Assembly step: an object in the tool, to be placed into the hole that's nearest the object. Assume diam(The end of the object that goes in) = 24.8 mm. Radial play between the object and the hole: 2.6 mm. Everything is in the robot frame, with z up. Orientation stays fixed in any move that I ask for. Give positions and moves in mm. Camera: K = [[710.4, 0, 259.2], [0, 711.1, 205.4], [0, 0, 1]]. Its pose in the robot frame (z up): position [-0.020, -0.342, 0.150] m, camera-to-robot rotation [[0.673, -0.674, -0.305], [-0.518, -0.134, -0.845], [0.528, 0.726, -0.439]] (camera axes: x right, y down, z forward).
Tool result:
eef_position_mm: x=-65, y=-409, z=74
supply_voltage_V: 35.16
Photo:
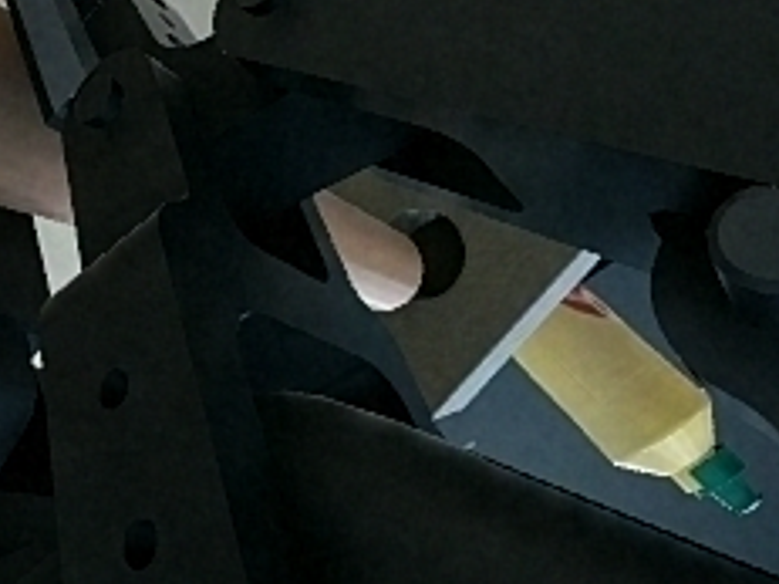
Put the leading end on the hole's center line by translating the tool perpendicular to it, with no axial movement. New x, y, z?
x=-58, y=-409, z=71

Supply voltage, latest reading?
35.16 V

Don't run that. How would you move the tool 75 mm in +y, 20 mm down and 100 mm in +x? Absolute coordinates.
x=35, y=-334, z=54
